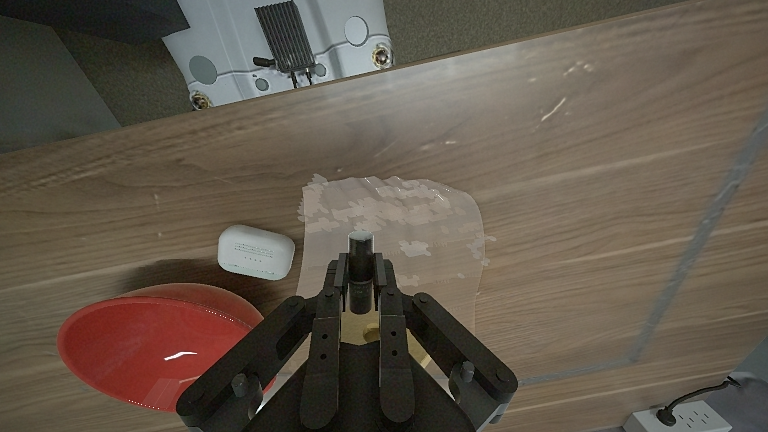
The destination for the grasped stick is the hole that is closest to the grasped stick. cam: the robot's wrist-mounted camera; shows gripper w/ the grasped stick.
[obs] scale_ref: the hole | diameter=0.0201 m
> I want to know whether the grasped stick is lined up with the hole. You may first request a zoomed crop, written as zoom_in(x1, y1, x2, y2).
zoom_in(260, 210, 440, 390)
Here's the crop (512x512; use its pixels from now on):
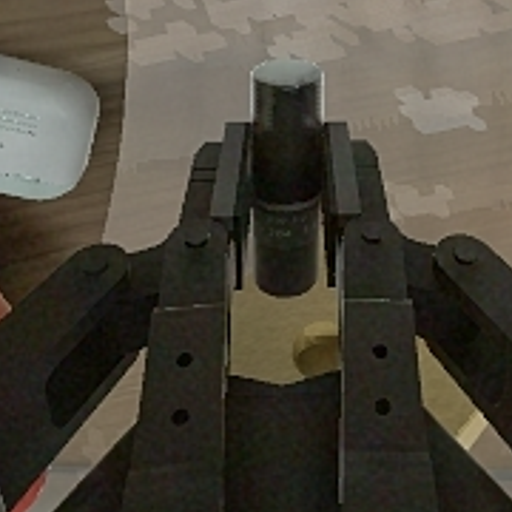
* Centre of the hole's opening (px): x=325, y=351
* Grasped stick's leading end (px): x=286, y=277
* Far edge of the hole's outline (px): x=326, y=321
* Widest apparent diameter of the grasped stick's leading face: 65 px
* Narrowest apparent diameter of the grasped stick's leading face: 44 px
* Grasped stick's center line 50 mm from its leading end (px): x=287, y=113
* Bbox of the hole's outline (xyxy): [291, 321, 358, 383]
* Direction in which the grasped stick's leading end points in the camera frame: [-0.04, 0.95, 0.30]
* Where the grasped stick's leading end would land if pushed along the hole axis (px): x=283, y=351
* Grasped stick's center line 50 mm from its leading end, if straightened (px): x=291, y=132

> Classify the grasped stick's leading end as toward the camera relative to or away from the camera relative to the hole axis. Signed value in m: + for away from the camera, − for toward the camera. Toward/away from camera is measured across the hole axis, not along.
-0.0006

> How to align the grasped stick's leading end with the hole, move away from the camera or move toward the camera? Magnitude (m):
Away, 0.0006 m

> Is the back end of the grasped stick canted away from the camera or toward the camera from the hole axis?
Away

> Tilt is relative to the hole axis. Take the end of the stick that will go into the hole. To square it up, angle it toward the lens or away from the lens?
Away from the lens

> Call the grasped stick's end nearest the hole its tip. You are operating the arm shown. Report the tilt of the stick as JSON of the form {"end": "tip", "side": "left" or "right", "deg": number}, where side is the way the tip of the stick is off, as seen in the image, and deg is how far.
{"end": "tip", "side": "right", "deg": 1.9}

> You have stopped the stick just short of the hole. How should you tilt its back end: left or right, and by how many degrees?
Right, 1.9°
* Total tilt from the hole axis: 9.9°
